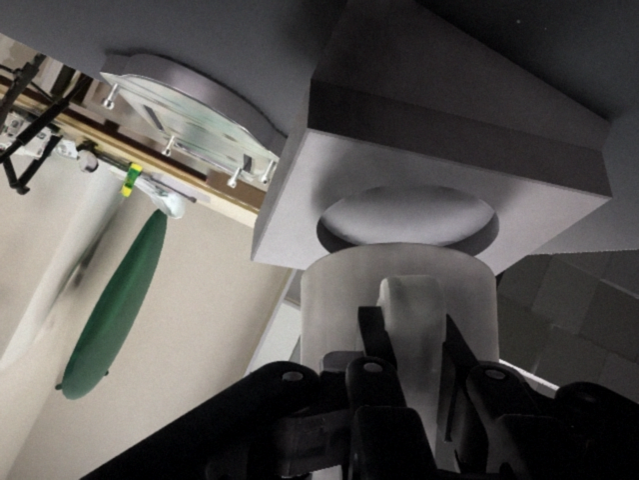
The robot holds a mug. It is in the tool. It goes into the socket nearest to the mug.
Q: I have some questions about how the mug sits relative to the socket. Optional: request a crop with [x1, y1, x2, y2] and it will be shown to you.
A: [180, 100, 560, 480]
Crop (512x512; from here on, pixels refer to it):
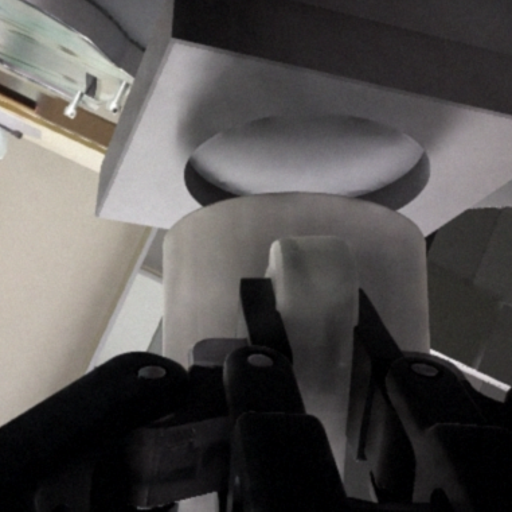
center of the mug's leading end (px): [290, 248]
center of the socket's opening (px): [303, 180]
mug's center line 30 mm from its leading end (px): [292, 338]
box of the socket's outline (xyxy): [183, 113, 430, 231]
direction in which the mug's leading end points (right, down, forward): [0.05, -0.89, 0.45]
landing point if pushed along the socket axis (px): [289, 163]
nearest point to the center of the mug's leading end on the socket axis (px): [306, 263]
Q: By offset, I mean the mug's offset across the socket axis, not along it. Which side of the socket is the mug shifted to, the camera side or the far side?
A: The camera side, 13.2 mm.
